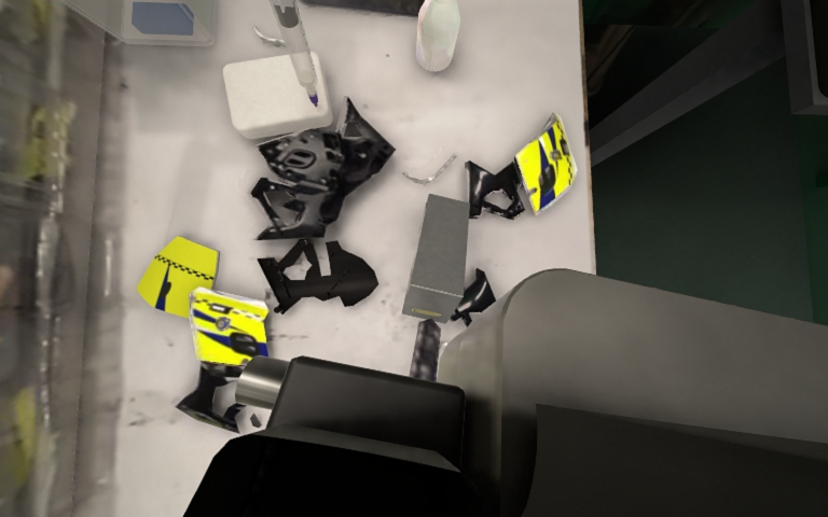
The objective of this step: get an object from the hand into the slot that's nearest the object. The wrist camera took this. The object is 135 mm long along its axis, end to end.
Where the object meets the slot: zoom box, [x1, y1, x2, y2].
[380, 270, 490, 380]
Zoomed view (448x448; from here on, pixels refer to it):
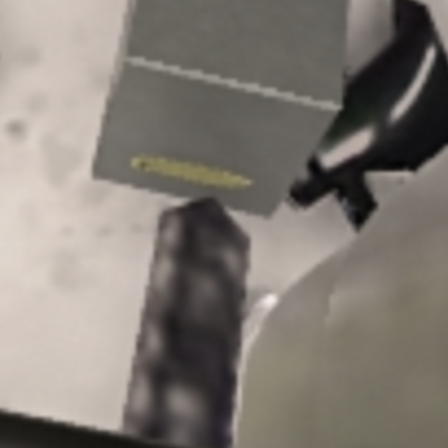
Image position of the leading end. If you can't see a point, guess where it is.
(206, 195)
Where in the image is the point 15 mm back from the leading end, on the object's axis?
(190, 316)
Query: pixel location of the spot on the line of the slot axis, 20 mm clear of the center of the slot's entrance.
(167, 328)
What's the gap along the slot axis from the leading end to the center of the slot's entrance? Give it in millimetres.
2.9 mm
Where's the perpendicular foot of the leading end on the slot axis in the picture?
(188, 193)
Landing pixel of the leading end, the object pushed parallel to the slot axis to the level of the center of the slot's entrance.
(209, 174)
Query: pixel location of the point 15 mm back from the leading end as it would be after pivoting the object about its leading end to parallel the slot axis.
(189, 313)
